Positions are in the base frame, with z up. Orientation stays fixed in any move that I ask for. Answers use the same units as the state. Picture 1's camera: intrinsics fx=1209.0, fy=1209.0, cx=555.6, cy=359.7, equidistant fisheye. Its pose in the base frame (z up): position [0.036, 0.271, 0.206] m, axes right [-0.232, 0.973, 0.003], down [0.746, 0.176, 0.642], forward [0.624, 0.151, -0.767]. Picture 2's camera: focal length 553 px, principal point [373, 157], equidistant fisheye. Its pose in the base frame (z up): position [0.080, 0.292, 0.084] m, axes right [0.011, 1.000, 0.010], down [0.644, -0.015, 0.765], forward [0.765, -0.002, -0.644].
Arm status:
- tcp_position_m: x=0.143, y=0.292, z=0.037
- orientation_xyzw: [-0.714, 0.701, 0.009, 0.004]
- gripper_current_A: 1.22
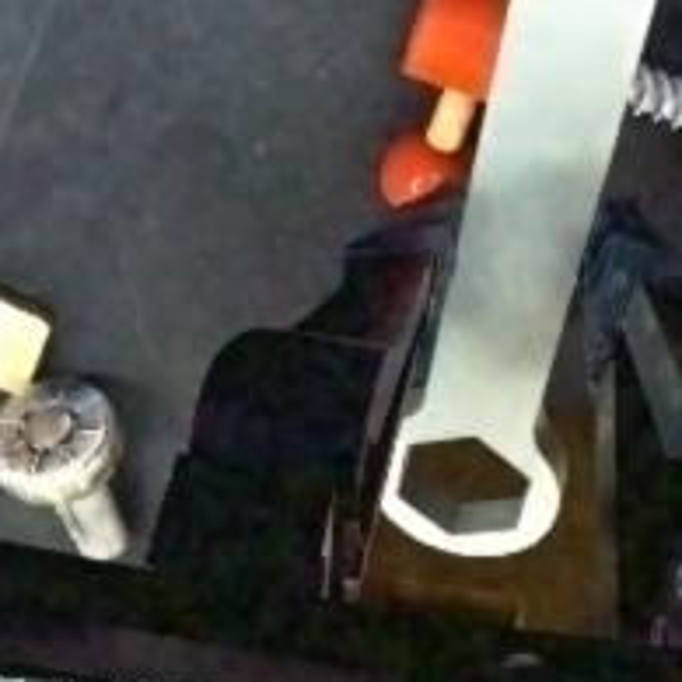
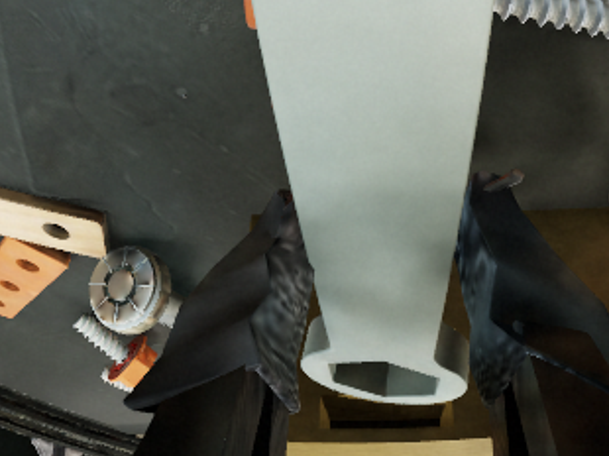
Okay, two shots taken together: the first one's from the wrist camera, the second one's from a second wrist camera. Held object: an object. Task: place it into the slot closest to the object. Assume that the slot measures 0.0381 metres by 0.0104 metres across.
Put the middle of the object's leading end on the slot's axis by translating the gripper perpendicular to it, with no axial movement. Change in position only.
x=0.000, y=0.000, z=0.002

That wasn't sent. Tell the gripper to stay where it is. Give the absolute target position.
x=0.143, y=0.292, z=0.037
